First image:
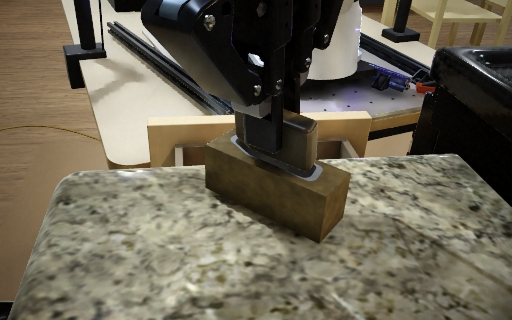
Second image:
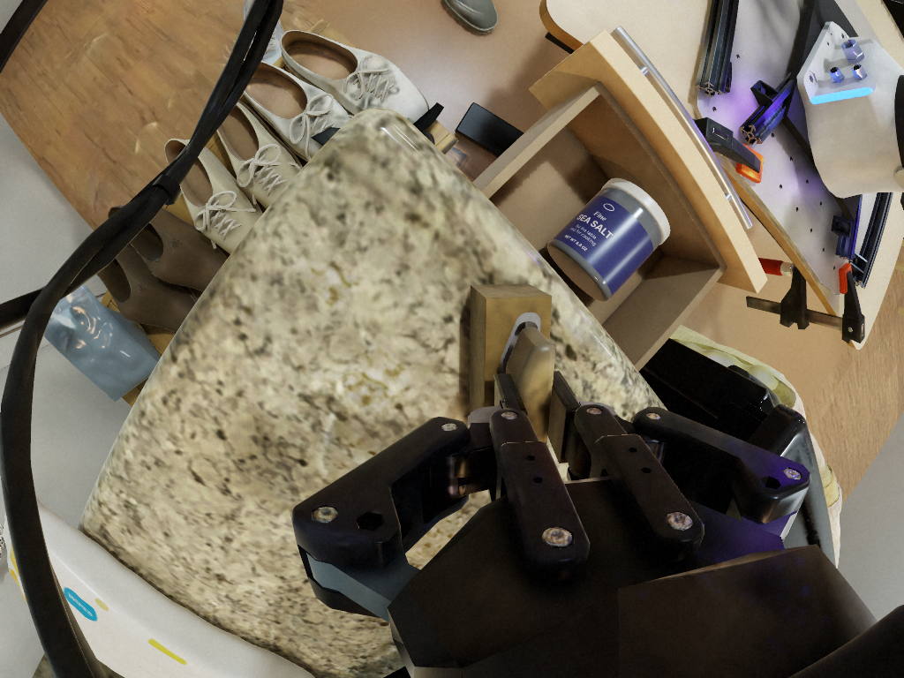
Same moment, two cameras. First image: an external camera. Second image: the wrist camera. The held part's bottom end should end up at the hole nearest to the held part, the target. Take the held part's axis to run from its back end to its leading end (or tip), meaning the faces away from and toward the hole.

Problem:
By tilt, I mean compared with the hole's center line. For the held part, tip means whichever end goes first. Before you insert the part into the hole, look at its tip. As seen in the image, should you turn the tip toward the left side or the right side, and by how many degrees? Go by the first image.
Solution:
The left side, 4 degrees
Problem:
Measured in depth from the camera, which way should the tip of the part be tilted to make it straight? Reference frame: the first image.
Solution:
Toward the camera
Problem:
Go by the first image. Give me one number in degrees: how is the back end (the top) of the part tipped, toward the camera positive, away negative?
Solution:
+6°
